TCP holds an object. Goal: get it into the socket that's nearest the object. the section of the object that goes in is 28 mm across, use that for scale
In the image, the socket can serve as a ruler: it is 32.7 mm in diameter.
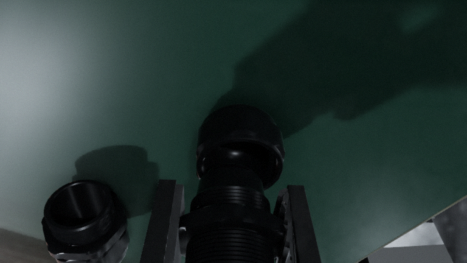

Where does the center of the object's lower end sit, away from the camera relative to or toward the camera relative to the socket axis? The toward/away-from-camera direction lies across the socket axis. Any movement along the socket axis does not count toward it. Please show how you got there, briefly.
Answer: Leading end at (230, 176), socket at (239, 169)
Gap along the axis ≈ 2.7 mm
Pushed straight in, it lands at (230, 172)
Its miss has a component of 2.2 px away from the camera
Scale that way ≈ 1.53 px/mm
Offset = 2.2 / 1.53 = 1.4 mm
Answer: Away
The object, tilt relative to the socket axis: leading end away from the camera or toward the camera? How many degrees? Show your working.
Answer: If it were straight, the object would be seen about 49° from end-on
It's seen about 56° from end-on
Its back end leans 56 - 49 = 7° away from the camera, so its leading end points toward the camera
Answer: Toward, 7°
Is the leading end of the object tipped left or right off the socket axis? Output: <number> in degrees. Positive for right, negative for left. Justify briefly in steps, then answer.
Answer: Leading end at (230, 176)
30 mm back along its center line: (230, 242)
If it were straight, that would be at (231, 238)
The difference has a component of 1.5 px left
At about 2.65 px/mm, that's 1.5 / 2.65 = 0.6 mm
Its back end leans asin(0.6 / 30) = 1° that way, so its leading end points right
Answer: 1
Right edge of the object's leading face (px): (256, 176)
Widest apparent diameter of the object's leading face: 52 px
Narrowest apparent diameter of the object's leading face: 29 px
